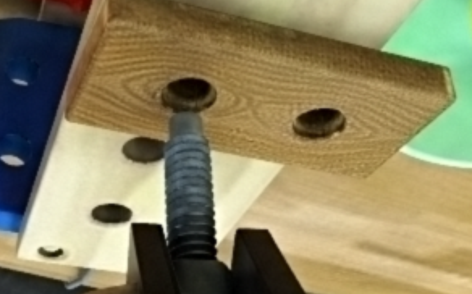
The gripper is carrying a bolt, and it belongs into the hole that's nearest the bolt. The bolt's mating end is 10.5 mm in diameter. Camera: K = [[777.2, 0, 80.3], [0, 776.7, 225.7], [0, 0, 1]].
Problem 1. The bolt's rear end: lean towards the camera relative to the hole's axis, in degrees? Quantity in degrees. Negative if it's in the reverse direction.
0

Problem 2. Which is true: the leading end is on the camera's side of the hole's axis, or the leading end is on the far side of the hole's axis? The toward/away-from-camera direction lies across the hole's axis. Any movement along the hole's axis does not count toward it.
far side

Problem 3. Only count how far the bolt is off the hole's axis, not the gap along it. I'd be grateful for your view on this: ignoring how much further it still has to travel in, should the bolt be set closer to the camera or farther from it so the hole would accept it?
closer

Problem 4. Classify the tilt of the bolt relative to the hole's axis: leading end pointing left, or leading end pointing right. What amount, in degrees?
left, 1°

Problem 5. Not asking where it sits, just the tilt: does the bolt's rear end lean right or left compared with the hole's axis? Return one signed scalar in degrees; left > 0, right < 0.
-1

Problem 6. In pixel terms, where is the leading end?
[185, 120]

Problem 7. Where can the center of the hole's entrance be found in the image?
[188, 96]

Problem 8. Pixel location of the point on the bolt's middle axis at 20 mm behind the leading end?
[188, 190]

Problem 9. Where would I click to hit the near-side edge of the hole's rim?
[187, 79]

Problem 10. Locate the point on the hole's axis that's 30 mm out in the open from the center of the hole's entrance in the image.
[191, 201]

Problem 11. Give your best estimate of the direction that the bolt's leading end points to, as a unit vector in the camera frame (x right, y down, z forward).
[0.02, -0.88, 0.48]

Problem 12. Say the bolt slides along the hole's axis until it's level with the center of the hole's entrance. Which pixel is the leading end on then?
[184, 102]
